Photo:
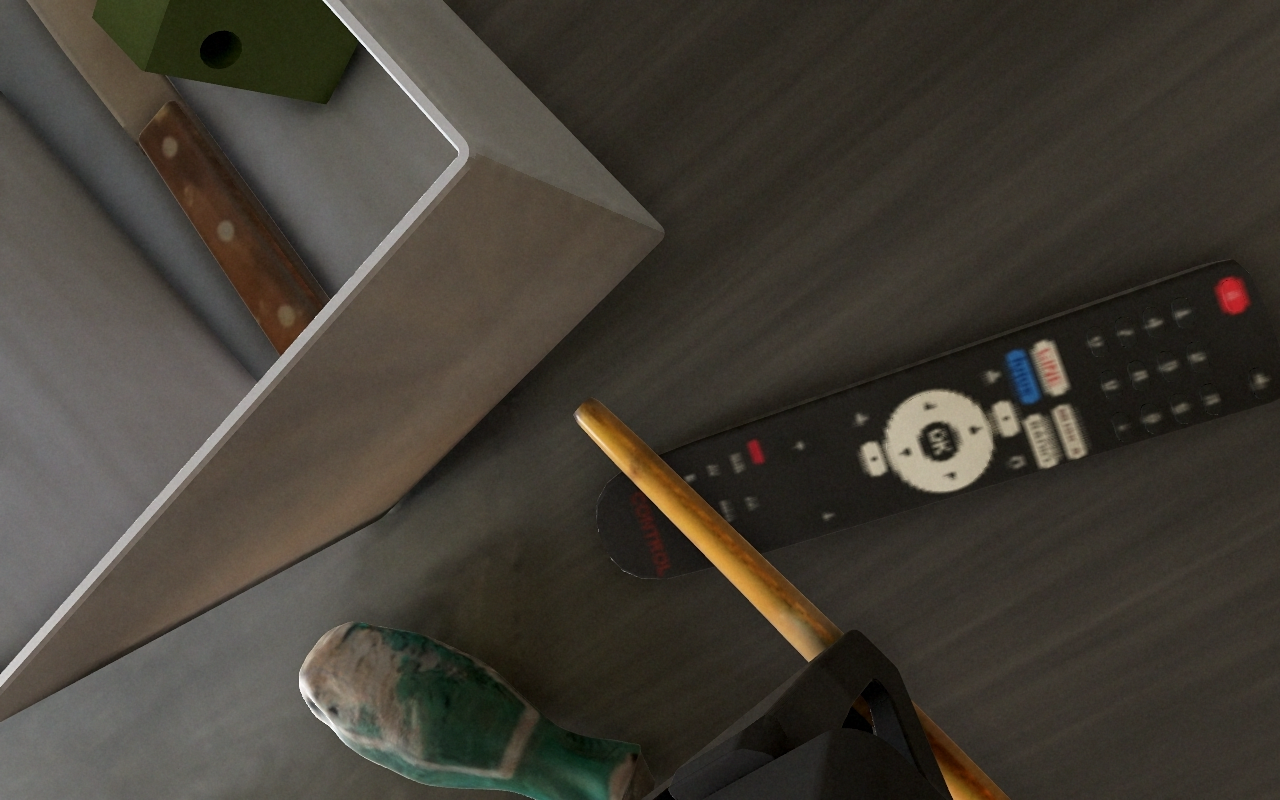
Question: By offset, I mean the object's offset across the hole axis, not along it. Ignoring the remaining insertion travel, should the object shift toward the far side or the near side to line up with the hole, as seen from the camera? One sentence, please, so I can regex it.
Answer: It should shift toward the near side.
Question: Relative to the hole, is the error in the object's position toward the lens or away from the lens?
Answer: Away from the lens
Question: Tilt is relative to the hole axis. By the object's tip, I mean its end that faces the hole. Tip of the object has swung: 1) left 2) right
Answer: 1
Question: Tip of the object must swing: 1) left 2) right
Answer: 2
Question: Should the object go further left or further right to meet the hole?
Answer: left
